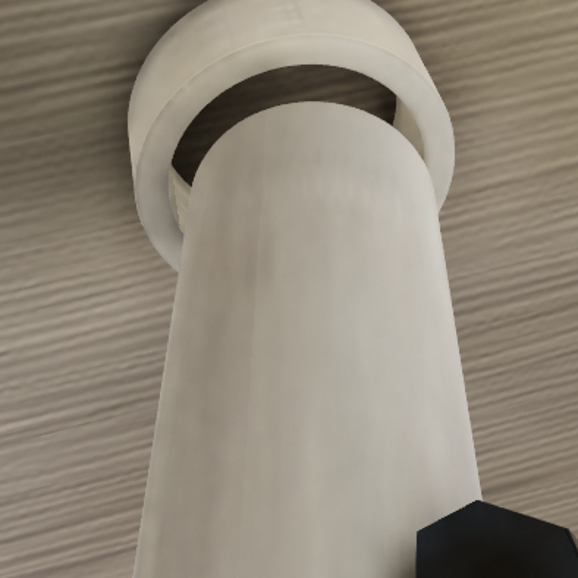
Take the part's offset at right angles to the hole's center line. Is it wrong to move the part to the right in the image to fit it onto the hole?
Yes
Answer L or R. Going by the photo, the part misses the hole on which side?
R
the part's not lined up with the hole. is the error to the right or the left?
to the right
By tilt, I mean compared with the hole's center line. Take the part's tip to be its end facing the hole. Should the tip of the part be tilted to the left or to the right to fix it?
The tip should be tilted to the left.
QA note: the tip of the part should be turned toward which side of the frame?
Left
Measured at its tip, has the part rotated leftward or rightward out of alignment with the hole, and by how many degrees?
Rightward, 10°
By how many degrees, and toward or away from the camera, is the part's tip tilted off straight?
5 degrees, away from the camera.
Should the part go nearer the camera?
No
